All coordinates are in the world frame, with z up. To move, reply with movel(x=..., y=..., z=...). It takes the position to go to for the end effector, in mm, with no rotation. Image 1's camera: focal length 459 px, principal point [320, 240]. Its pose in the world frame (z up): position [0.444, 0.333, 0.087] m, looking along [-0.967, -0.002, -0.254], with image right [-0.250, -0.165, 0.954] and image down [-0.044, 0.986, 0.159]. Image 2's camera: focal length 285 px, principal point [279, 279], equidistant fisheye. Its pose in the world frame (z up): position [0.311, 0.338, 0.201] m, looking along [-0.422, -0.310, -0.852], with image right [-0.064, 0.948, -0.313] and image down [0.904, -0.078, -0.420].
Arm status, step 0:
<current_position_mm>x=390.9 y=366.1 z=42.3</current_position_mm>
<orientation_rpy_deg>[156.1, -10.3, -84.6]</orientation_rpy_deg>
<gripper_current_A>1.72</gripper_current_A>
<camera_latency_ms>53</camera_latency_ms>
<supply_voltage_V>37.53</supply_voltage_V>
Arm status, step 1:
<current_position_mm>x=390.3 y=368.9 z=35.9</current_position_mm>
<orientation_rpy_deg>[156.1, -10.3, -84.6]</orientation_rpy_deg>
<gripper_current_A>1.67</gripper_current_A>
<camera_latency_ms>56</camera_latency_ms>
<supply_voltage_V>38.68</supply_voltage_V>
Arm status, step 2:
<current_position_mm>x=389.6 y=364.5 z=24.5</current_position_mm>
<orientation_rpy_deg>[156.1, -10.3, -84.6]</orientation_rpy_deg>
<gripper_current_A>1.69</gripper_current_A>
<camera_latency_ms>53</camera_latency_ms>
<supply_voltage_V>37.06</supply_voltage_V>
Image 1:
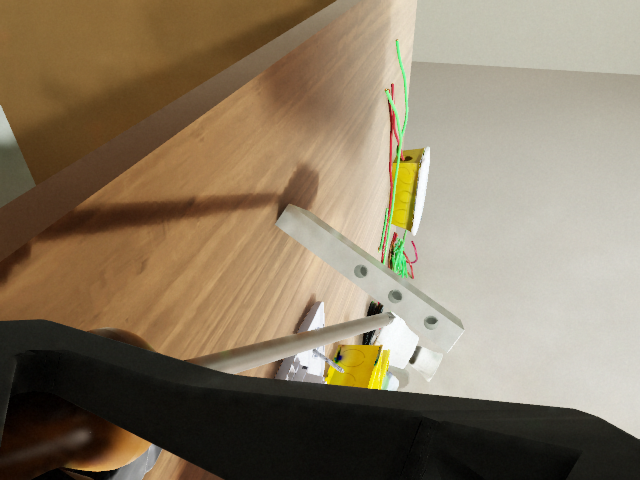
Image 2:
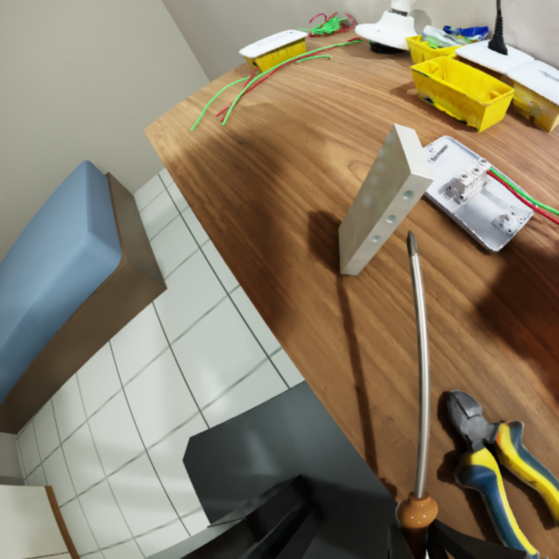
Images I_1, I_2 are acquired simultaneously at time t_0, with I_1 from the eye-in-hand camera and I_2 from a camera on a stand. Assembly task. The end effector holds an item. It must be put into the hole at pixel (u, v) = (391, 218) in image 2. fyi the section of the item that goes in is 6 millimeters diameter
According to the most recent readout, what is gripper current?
1.69 A

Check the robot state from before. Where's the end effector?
x=389.6 y=364.5 z=24.5

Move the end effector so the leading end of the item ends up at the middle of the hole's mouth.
movel(x=379.4, y=355.9, z=22.5)

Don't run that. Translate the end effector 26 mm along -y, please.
movel(x=389.6, y=338.5, z=24.5)

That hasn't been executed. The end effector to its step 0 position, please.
movel(x=390.9, y=366.1, z=42.3)
